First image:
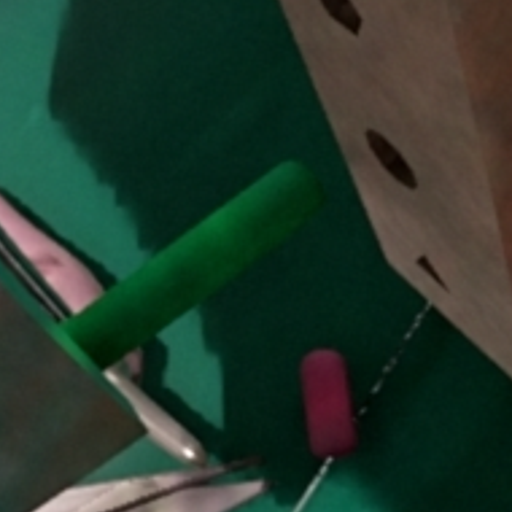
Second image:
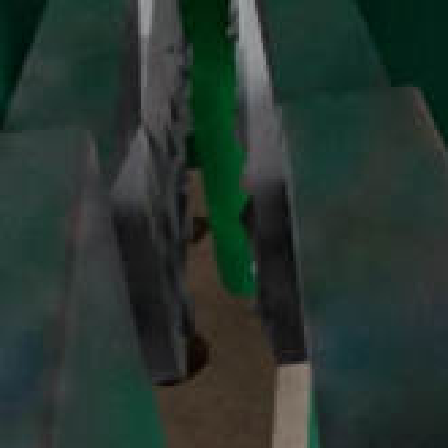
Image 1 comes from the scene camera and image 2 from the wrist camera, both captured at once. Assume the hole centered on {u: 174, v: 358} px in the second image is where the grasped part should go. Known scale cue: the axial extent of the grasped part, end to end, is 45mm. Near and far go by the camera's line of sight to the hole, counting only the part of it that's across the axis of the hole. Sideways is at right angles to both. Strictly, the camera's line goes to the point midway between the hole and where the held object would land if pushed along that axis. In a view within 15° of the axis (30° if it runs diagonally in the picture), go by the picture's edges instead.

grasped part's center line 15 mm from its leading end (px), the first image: (186, 273)
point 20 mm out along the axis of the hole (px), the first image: (205, 303)
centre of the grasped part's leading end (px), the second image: (252, 281)
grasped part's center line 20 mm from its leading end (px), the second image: (228, 127)

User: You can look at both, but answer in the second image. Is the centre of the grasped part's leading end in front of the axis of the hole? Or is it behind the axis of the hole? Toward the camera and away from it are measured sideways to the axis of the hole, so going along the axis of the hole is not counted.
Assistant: behind
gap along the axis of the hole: 4.6 mm

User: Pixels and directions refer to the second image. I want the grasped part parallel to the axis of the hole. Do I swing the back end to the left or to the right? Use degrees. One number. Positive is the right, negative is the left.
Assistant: 1

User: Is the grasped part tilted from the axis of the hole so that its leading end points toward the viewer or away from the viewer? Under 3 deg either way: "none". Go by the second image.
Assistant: none

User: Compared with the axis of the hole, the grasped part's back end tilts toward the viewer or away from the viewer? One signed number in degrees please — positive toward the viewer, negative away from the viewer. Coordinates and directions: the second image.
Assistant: 1
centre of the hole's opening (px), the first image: (390, 159)
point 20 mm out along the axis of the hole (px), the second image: (144, 205)
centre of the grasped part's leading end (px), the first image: (313, 178)

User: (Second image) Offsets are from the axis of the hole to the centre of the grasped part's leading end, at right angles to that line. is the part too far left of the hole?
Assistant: no

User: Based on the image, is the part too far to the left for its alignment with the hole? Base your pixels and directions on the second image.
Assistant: No
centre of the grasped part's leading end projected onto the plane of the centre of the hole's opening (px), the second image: (256, 314)
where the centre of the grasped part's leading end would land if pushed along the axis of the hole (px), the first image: (350, 149)

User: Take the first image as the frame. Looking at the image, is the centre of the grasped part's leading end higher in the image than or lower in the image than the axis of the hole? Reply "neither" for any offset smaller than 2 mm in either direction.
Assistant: higher

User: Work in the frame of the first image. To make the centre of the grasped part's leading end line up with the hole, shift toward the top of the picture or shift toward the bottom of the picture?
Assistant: down

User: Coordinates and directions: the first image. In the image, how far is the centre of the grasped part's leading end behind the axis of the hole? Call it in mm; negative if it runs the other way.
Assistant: 9.3

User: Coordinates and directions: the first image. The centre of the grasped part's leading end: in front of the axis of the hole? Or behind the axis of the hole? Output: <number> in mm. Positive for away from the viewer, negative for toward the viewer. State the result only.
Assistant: 9.3
